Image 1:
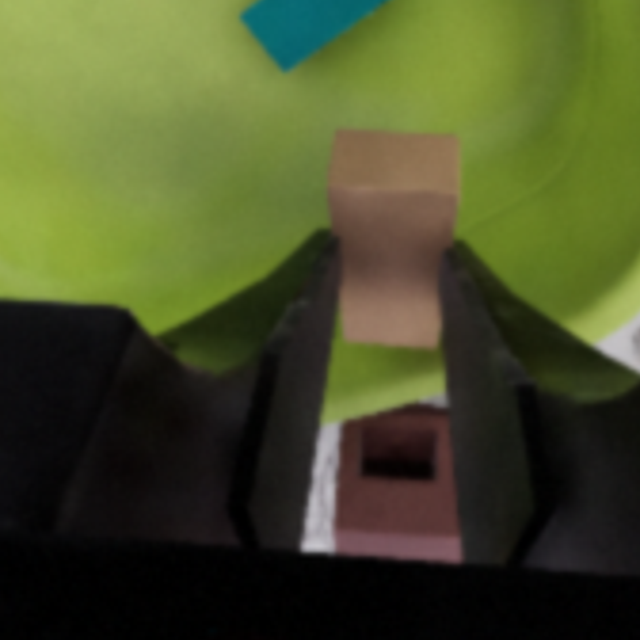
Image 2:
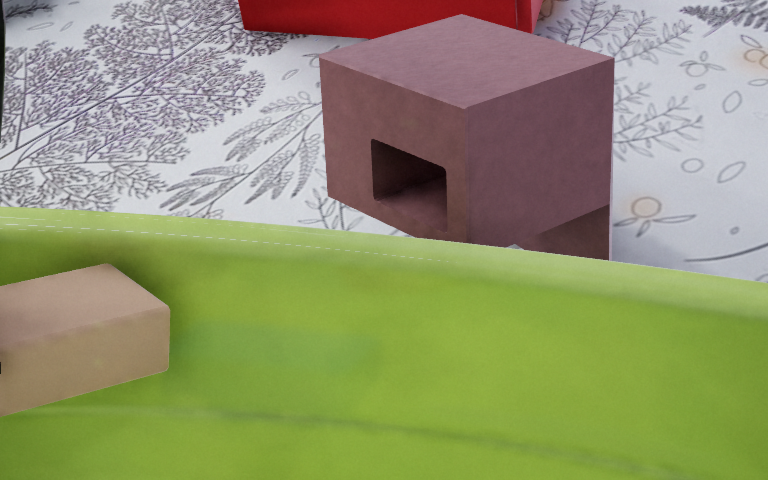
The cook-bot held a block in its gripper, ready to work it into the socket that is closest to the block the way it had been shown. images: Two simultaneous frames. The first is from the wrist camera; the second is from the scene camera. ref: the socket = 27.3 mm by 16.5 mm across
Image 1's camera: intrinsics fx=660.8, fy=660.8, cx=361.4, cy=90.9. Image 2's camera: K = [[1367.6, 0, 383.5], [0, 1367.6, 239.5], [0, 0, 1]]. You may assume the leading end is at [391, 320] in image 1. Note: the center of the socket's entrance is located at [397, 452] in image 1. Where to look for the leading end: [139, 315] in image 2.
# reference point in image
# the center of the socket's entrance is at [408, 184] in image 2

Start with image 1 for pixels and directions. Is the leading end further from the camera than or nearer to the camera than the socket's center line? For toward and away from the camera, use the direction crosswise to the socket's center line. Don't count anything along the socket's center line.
further

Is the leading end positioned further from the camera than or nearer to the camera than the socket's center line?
further

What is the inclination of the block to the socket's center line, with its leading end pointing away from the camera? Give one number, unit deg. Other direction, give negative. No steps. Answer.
7

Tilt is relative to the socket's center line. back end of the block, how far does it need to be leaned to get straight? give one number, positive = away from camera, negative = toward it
+7°

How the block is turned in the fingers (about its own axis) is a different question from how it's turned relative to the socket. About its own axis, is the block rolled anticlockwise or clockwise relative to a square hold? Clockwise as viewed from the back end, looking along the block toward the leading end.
clockwise
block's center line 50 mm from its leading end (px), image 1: [393, 226]
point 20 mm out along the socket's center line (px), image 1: [398, 427]
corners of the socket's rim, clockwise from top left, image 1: [359, 426], [436, 430], [438, 481], [356, 476]
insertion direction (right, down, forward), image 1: [0.02, 0.76, 0.65]
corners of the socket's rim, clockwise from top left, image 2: [370, 137], [446, 168], [447, 234], [373, 200]
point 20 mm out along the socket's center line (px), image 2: [341, 209]
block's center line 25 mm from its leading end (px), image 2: [26, 342]
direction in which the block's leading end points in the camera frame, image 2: [0.77, -0.18, 0.61]
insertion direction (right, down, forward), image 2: [0.77, -0.30, 0.56]
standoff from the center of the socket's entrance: 7.54 cm
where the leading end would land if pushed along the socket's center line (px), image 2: [417, 209]
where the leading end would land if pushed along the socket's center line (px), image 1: [389, 436]
